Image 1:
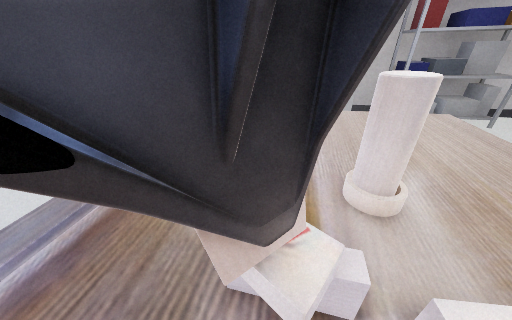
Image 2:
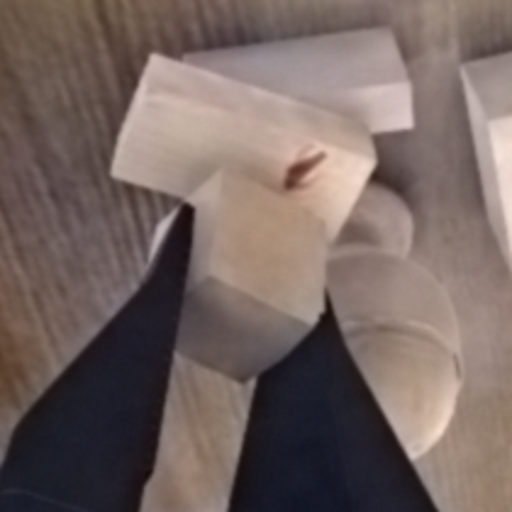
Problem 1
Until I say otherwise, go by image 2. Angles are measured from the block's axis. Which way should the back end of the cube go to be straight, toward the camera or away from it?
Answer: Toward the camera, by 6°.
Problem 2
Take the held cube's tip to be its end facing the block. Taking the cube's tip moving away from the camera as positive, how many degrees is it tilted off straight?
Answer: -6°
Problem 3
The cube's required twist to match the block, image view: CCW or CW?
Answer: CCW
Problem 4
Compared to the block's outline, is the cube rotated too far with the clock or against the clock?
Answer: with
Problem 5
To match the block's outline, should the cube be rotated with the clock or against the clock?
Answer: against
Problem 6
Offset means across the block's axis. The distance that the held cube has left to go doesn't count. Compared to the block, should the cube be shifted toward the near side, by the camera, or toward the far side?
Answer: Toward the near side, 9.3 mm.
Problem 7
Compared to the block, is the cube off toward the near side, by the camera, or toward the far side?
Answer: Toward the far side, 9.3 mm.
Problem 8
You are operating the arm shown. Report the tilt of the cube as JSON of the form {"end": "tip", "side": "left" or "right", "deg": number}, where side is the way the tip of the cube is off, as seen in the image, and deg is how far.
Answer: {"end": "tip", "side": "right", "deg": 7}
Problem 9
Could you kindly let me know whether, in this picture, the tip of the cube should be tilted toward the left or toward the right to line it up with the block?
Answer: The tip should be tilted toward the left.
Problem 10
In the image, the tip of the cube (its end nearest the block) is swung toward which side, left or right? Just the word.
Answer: right
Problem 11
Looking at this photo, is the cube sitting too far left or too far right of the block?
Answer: It's sitting too far left.
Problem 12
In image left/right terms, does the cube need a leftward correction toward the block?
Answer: No
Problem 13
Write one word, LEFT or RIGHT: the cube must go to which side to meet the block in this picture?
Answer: RIGHT
